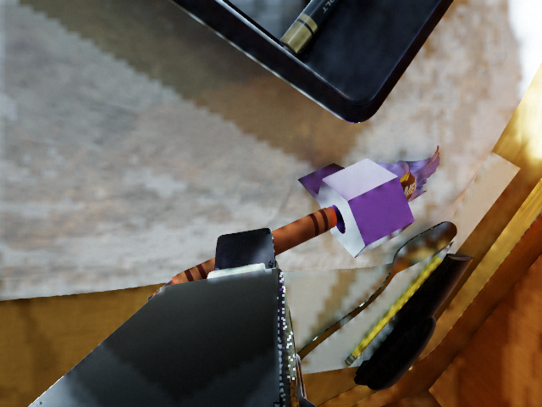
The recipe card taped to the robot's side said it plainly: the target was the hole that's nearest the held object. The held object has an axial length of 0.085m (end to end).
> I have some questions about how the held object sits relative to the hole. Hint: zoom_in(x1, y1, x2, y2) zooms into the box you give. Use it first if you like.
zoom_in(260, 140, 410, 290)
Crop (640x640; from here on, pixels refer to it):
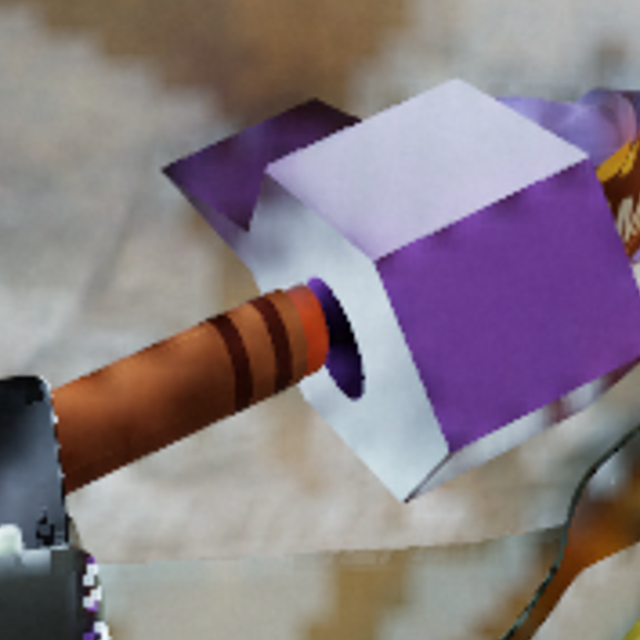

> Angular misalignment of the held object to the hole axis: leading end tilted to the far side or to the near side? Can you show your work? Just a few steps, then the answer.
Leading end at (311, 325)
20 mm back along its center line: (151, 400)
If it were straight, that would be at (147, 405)
The difference has a component of 4.4 px to the near side
At about 1.81 px/mm, that's 4.4 / 1.81 = 2.4 mm
Its rear end leans asin(2.4 / 20) = 7° that way, so its leading end points to the far side
So: Far side

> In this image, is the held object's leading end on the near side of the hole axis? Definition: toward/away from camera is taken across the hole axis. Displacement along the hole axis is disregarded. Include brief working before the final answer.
Leading end at (311, 325), hole at (334, 339)
Gap along the axis ≈ 5.8 mm
Pushed straight in, it lands at (357, 303)
Its miss has a component of 37.2 px to the near side
Scale that way ≈ 3.13 px/mm
Offset = 37.2 / 3.13 = 11.9 mm
So: Yes

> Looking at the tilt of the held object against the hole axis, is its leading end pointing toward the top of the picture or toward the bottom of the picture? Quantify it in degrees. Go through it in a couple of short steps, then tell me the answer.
Leading end at (311, 325)
20 mm back along its center line: (151, 400)
If it were straight, that would be at (147, 405)
The difference has a component of 3.1 px toward the top of the picture
At about 9.65 px/mm, that's 3.1 / 9.65 = 0.3 mm
Its rear end leans asin(0.3 / 20) = 1° that way, so its leading end points toward the bottom of the picture
So: Down, 1 degree

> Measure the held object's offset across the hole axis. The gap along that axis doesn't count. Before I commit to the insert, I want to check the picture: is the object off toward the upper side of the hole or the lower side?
It's off toward the upper side in the picture.

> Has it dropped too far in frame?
No
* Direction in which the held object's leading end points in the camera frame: [0.89, -0.37, 0.28]
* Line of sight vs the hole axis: 70 degrees
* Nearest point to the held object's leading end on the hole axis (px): (291, 360)
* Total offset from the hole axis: 12.1 mm
